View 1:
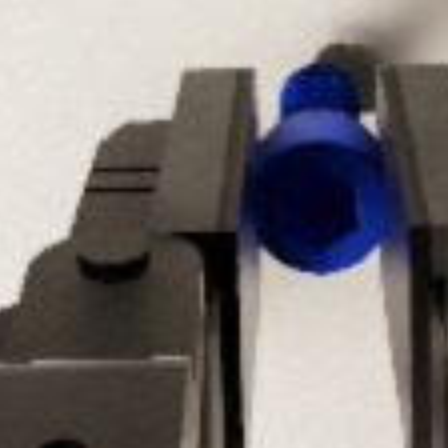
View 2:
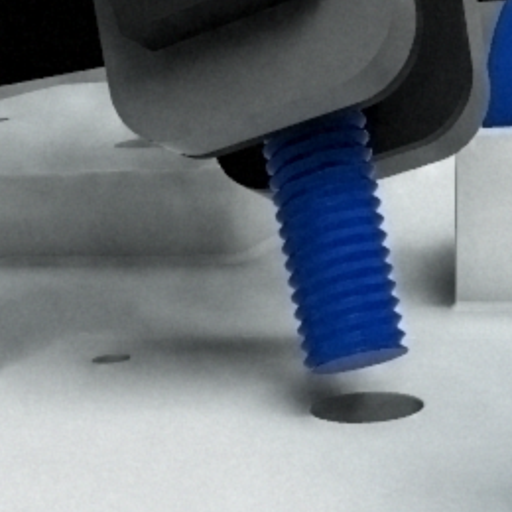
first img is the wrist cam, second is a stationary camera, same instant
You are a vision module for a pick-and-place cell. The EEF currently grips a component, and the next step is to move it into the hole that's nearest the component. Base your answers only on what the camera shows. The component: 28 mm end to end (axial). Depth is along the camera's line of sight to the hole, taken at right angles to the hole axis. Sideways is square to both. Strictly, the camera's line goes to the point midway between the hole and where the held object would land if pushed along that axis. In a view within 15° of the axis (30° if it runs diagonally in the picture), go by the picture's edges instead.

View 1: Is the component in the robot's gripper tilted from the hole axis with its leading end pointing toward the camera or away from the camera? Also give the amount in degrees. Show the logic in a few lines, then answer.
Leading end at (319, 98)
20 mm back along its center line: (319, 173)
If it were straight, that would be at (252, 219)
The difference has a component of 59.6 px toward the camera
At about 7.83 px/mm, that's 59.6 / 7.83 = 7.6 mm
Its tail end leans asin(7.6 / 20) = 22° that way, so its leading end points away from the camera
Answer: 22 degrees away
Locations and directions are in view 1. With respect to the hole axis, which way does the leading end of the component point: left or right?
Left
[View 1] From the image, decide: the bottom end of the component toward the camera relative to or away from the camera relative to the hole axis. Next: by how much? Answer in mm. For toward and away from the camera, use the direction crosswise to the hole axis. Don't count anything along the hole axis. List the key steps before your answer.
View 1: leading end at (319, 98), hole at (351, 79)
View 2: leading end at (356, 362), hole at (366, 405)
Let g be the gap along the axis, d the offset away from view 1's camera, and s the offset to the right in view 1
s ≈ -2.0 mm
In view 1 it looks 3.4 mm out along the axis: 0.64 g + 0.77 d + 0.01 s = 3.4
In view 2 it looks 3.4 mm out along the axis: 0.96 g - 0.19 d + 0.2 s = 3.4
Solving: g = 4.2 mm, d = 1.0 mm
Answer: 1.0 mm away
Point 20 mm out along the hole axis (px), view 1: (289, 196)
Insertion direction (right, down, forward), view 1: [0.32, -0.45, 0.83]
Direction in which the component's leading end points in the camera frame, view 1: [0.01, -0.20, 0.98]
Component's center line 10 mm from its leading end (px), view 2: (332, 234)
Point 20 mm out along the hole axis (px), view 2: (359, 142)
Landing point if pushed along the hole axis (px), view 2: (358, 413)
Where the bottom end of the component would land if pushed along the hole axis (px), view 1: (331, 76)
